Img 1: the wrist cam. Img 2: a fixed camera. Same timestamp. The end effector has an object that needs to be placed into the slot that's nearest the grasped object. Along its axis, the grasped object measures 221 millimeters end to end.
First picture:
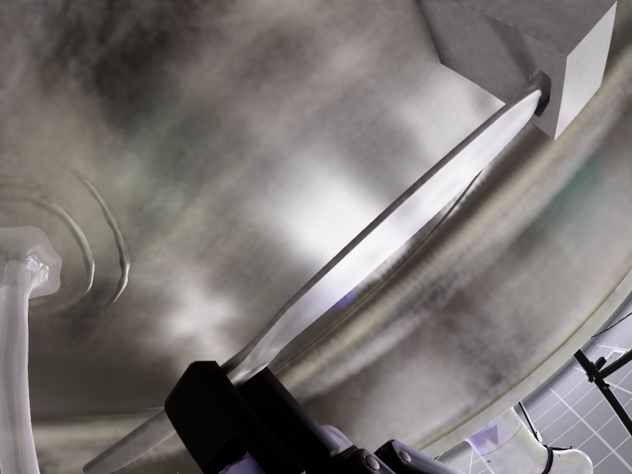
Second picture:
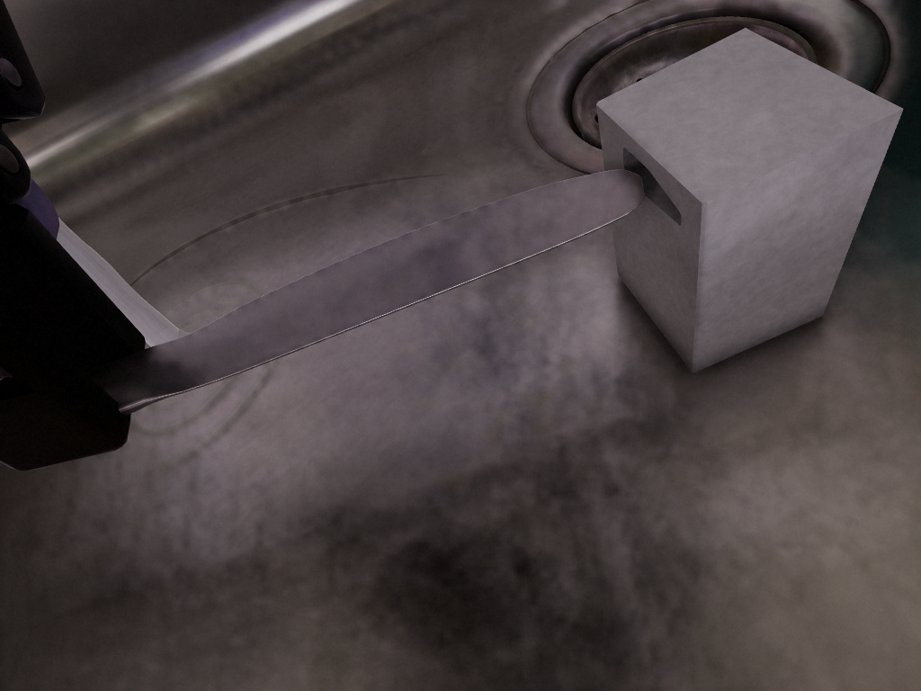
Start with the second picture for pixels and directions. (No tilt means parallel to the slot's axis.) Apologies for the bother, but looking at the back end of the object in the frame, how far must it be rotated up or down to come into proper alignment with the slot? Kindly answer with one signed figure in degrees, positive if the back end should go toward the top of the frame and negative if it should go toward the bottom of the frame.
-4°

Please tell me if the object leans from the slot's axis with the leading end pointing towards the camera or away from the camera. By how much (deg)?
towards, 1 degree

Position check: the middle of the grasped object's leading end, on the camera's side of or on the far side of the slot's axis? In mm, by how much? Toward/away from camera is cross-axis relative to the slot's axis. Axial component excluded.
far side, 0.9 mm
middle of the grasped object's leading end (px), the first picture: [540, 93]
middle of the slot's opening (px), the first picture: [539, 94]
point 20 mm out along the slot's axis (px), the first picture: [494, 140]
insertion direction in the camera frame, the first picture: [0.71, -0.67, -0.23]
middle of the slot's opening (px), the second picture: [650, 186]
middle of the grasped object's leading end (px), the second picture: [642, 180]
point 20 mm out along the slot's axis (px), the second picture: [547, 236]
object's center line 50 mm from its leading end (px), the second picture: [387, 281]
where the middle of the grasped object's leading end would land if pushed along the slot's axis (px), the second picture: [645, 179]
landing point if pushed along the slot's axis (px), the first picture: [541, 92]
